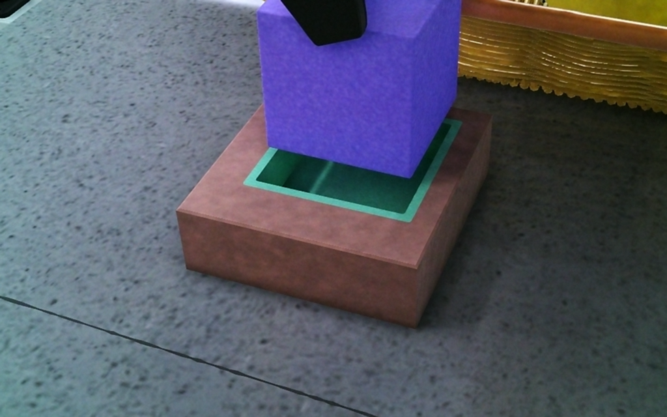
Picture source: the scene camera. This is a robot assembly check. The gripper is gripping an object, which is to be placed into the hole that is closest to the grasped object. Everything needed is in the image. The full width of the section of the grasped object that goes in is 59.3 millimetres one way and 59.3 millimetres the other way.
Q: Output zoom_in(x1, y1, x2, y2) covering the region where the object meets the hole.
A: zoom_in(140, 0, 490, 350)
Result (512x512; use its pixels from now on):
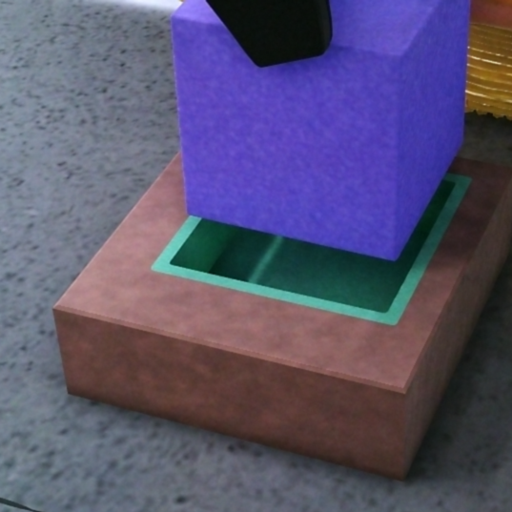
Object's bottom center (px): (328, 178)
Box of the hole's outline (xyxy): [167, 143, 457, 313]
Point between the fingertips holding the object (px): (347, 4)
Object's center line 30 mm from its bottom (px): (328, 83)
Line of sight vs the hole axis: 54°
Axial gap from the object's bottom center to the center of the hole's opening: 4 mm
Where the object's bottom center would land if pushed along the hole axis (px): (329, 189)
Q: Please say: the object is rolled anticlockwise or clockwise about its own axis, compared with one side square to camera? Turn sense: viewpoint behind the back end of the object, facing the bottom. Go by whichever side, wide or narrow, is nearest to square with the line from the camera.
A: Clockwise
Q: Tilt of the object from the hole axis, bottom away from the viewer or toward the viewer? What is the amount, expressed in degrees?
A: 0°
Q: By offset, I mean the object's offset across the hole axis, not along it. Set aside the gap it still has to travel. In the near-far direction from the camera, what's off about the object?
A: It's too far from the camera.
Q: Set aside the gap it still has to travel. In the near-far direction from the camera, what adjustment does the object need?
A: Move it nearer the camera.
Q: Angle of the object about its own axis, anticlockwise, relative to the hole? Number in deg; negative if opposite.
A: 0
